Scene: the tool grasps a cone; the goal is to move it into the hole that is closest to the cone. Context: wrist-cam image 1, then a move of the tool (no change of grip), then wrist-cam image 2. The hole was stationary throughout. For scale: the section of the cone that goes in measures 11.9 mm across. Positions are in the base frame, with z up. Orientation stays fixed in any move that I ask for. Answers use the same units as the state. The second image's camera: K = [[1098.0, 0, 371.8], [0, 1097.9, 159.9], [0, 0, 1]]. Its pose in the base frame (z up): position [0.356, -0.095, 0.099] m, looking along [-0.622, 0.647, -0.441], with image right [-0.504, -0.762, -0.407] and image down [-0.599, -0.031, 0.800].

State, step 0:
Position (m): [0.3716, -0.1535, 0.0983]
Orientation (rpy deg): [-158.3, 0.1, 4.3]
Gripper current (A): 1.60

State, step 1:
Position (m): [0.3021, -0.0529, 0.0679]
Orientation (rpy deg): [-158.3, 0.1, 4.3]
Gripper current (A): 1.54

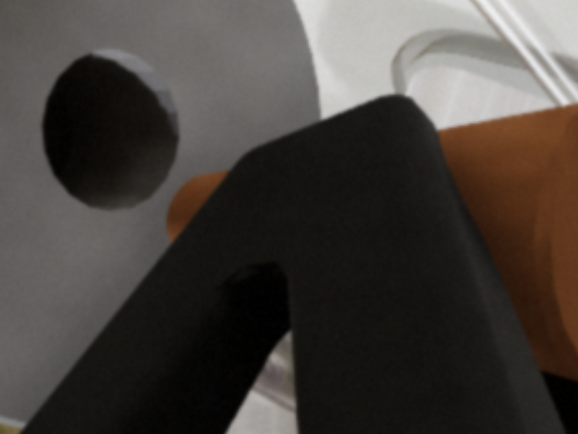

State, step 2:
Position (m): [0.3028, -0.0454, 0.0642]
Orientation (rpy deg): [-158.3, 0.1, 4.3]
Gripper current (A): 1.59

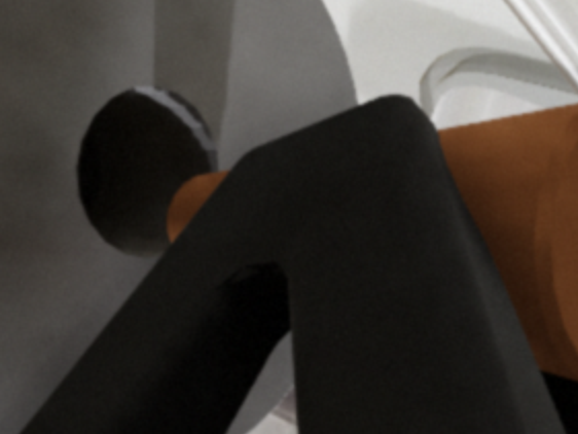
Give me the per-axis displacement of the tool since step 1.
[0.0007, 0.0075, -0.0037]

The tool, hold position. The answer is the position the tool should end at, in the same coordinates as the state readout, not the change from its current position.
[0.3028, -0.0454, 0.0642]
